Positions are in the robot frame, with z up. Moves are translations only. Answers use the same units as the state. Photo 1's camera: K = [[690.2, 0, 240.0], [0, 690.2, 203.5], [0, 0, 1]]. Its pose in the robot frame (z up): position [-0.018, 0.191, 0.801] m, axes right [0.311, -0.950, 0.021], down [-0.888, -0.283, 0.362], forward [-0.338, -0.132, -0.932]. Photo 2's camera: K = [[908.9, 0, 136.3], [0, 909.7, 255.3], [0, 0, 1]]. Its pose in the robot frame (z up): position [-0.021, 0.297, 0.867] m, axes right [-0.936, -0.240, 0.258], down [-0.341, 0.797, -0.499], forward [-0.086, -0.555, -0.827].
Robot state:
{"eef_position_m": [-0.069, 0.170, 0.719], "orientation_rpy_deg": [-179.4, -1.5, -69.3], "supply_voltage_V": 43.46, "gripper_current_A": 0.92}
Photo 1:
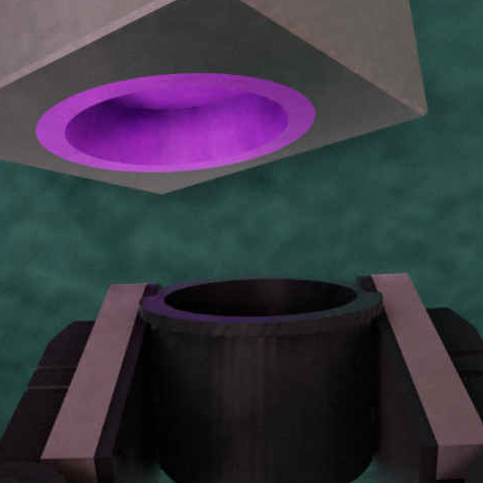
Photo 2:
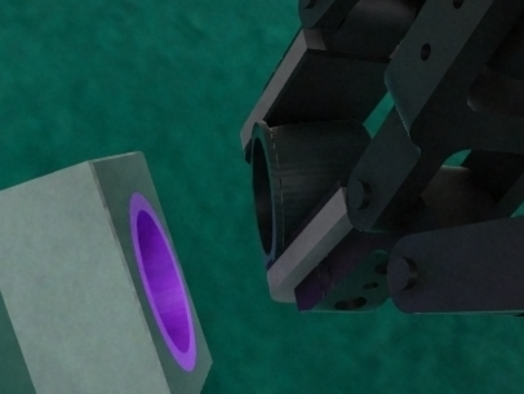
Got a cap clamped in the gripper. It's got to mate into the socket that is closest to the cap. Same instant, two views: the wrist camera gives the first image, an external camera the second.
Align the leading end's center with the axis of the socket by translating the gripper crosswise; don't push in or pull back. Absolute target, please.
[-0.076, 0.177, 0.715]
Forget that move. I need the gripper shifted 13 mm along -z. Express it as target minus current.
[0.000, 0.000, -0.013]
